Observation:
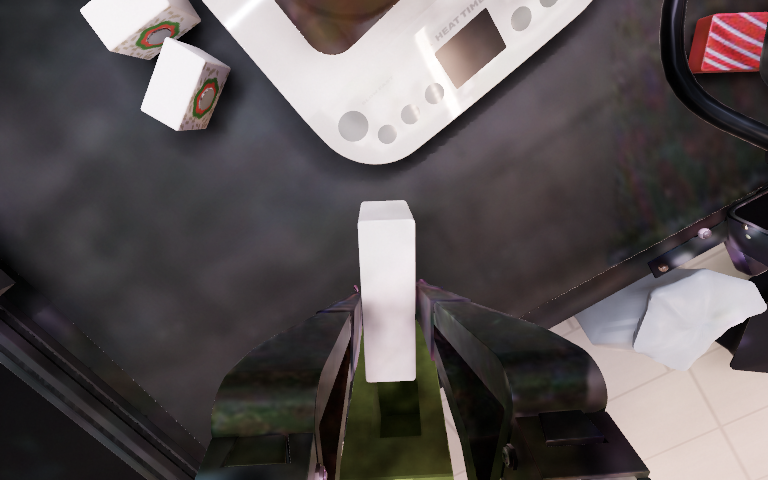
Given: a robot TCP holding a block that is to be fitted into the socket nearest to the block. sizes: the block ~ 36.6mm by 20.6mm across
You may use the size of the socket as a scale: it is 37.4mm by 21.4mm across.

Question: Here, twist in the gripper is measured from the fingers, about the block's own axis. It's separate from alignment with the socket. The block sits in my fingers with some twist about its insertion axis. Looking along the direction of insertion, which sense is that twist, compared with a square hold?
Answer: Clockwise
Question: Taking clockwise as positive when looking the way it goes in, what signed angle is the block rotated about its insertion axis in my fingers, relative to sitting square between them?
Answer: 2°
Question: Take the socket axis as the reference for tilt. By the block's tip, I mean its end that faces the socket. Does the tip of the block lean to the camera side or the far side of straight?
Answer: It leans to the camera side, by 2°.
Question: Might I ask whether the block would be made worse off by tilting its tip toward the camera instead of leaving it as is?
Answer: Yes
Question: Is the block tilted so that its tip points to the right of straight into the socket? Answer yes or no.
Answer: no
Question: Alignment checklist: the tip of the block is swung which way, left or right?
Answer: left
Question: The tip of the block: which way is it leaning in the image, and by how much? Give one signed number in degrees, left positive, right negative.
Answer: 5°
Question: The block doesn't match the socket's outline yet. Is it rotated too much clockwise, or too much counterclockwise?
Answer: It's rotated too much counterclockwise.
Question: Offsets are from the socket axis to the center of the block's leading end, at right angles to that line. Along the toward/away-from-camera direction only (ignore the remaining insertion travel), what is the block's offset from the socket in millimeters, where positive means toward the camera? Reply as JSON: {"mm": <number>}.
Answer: {"mm": -6}
